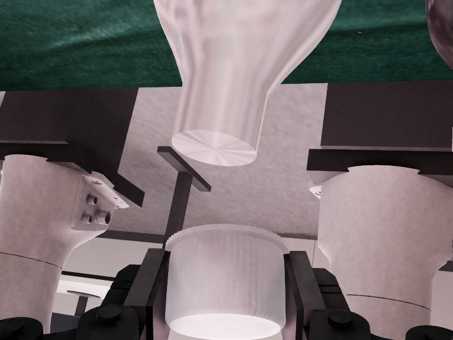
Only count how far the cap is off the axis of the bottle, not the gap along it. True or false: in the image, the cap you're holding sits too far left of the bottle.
False
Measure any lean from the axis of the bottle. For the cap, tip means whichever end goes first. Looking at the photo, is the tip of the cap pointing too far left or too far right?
It's pointing too far left.
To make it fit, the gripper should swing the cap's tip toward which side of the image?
Right
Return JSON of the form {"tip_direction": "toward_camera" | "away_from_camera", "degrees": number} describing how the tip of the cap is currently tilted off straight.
{"tip_direction": "away_from_camera", "degrees": 10.6}
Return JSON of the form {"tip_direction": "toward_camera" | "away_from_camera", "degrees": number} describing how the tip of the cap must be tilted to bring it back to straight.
{"tip_direction": "toward_camera", "degrees": 10.6}
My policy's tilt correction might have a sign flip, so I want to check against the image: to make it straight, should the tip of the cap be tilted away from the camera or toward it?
The tip should be tilted toward the camera.
